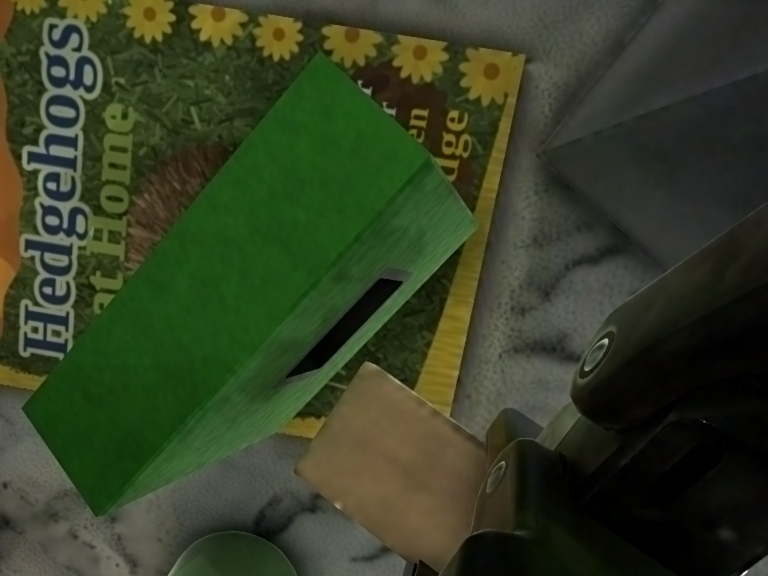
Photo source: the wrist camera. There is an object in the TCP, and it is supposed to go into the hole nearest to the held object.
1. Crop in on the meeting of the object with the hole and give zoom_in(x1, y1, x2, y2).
zoom_in(30, 136, 470, 576)
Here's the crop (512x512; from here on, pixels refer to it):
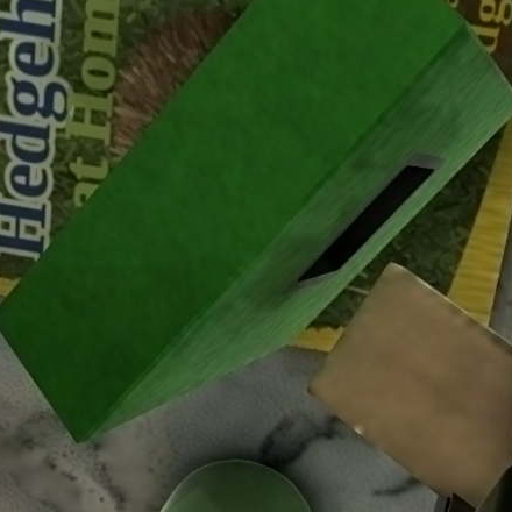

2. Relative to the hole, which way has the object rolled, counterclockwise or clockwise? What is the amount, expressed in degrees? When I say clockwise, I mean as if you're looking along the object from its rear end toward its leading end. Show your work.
Across its leading end, its midline runs from x=314, y=384 to x=395, y=262
Matched to the hole, that would run from x=320, y=380 to x=392, y=262
So it's rolled about 14° clockwise
Answer: clockwise, 14°

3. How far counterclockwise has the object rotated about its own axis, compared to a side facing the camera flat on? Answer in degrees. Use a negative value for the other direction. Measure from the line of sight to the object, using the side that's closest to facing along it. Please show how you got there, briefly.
Across its leading end, its midline runs from x=314, y=384 to x=395, y=262
Square to the camera, that would run from x=312, y=385 to x=396, y=263
So it's rolled about 7° counterclockwise
Answer: +7

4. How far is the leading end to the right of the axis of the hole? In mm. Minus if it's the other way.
-13.7

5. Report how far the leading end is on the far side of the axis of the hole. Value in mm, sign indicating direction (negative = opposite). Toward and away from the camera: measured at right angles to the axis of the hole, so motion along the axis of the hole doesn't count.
-4.2

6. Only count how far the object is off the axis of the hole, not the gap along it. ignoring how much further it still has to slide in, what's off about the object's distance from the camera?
it's too close

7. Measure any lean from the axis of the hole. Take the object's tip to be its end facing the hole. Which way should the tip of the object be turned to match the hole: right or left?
Right

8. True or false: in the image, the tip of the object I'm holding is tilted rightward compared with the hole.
False

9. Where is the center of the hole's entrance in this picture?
x=369, y=222

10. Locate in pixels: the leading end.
x=355, y=322

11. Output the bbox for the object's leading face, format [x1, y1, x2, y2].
[303, 259, 400, 391]

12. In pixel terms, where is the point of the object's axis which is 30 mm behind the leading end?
x=503, y=426

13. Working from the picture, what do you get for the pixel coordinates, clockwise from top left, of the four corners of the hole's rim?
x=407, y=164, x=435, y=169, x=338, y=270, x=294, y=282

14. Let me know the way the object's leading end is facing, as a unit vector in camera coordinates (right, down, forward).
[-0.83, -0.53, 0.19]

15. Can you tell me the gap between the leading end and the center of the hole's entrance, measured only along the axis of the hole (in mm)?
12.6 mm

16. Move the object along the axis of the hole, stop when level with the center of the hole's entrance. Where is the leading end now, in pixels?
x=309, y=269
